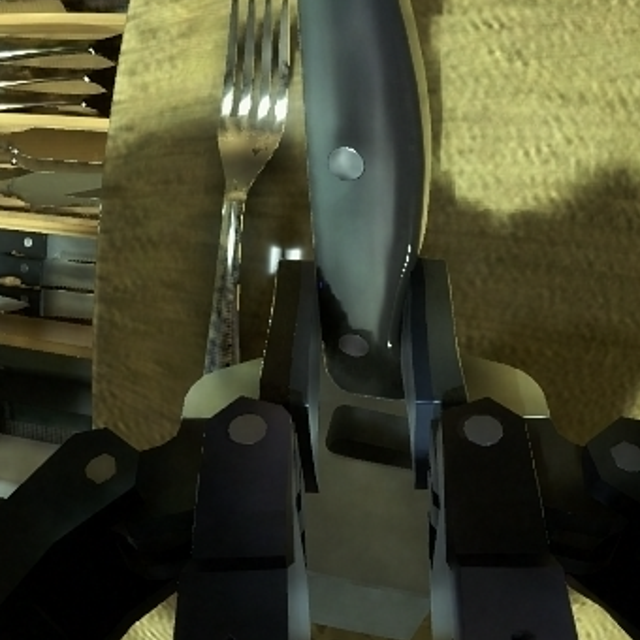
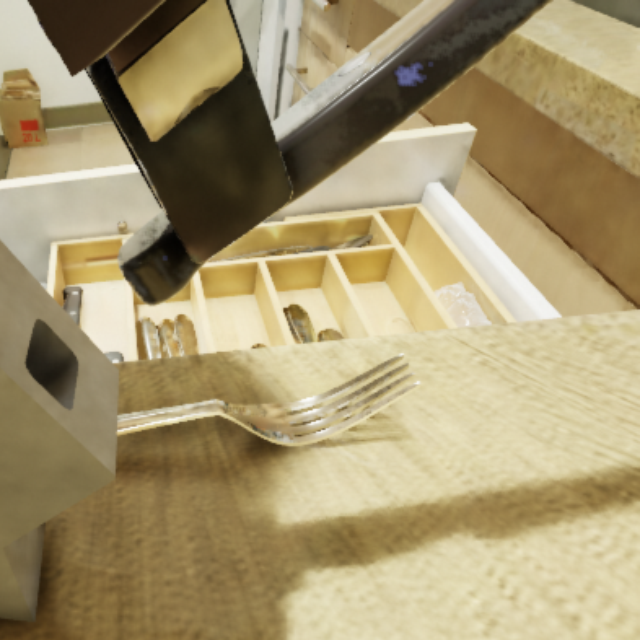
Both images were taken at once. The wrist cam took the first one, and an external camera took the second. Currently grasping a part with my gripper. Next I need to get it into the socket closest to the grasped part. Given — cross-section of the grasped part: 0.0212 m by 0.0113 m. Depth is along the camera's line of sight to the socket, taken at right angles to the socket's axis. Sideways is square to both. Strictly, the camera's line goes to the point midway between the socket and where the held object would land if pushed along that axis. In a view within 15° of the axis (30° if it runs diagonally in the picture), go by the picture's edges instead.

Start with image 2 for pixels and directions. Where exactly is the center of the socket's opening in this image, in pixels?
[53, 362]

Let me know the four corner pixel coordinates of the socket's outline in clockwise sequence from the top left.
[36, 313], [79, 358], [72, 415], [22, 367]

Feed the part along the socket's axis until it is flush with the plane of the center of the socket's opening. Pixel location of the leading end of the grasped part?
[46, 349]

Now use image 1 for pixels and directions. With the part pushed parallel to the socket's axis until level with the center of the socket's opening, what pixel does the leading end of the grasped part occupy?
[367, 444]

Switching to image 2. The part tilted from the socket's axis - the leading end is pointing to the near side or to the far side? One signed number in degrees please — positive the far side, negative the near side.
-9

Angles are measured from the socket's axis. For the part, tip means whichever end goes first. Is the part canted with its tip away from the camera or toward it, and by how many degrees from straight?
Tip toward the camera, 9°

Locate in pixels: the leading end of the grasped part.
[128, 282]

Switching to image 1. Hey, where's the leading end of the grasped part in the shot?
[378, 384]

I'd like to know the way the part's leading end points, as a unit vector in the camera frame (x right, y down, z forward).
[-0.01, 0.71, 0.70]

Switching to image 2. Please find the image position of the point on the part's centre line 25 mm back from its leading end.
[229, 205]

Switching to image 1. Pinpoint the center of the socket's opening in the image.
[378, 436]

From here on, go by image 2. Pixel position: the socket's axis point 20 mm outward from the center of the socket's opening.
[119, 311]

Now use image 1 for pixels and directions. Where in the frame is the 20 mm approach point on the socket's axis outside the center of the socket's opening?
[388, 389]

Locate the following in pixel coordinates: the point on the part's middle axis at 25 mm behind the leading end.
[376, 294]

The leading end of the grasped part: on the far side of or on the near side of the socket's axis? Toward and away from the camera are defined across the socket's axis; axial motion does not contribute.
near side

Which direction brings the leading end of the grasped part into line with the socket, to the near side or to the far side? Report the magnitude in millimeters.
3 mm to the far side

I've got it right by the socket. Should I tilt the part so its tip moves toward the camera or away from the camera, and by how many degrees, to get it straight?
Tip away from the camera, 4°

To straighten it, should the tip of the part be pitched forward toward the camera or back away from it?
The tip should be pitched back away from the camera.
